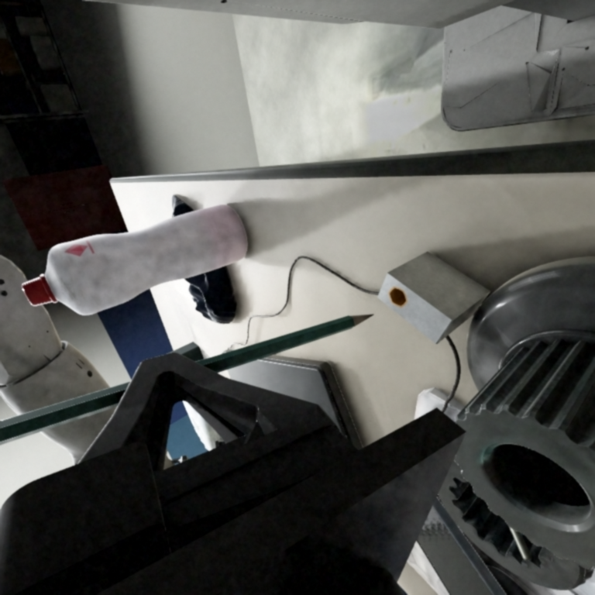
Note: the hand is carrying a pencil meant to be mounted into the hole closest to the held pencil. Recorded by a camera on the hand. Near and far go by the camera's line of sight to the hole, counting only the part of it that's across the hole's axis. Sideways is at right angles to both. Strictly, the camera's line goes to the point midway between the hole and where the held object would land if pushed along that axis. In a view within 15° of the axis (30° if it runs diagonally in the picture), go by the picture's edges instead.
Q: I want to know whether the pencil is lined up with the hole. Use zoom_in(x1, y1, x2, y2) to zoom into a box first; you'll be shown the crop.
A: zoom_in(310, 270, 450, 410)
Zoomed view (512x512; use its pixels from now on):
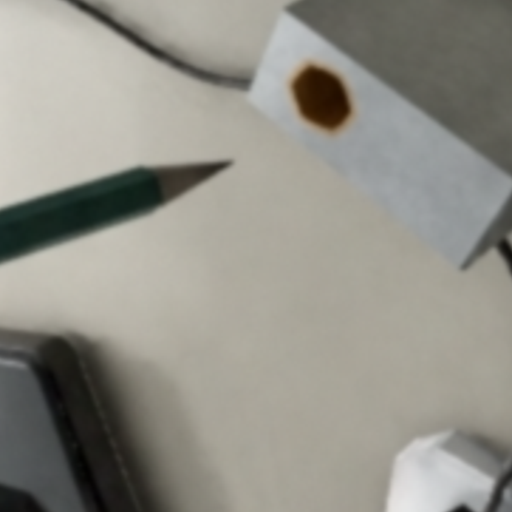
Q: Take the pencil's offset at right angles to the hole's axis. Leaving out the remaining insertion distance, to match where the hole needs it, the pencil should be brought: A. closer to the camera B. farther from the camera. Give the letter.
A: B
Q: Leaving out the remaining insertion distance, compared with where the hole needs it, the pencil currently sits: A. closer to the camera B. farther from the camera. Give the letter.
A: A
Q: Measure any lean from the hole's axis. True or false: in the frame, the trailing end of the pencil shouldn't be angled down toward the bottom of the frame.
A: False
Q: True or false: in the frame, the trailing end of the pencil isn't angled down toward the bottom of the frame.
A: True
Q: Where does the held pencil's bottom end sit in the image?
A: (234, 161)
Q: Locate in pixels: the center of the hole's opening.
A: (320, 97)
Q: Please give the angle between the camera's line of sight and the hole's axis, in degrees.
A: 44 degrees
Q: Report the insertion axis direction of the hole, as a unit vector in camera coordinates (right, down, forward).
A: [0.77, -0.37, 0.51]
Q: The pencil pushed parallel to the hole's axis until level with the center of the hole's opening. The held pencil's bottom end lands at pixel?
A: (356, 86)
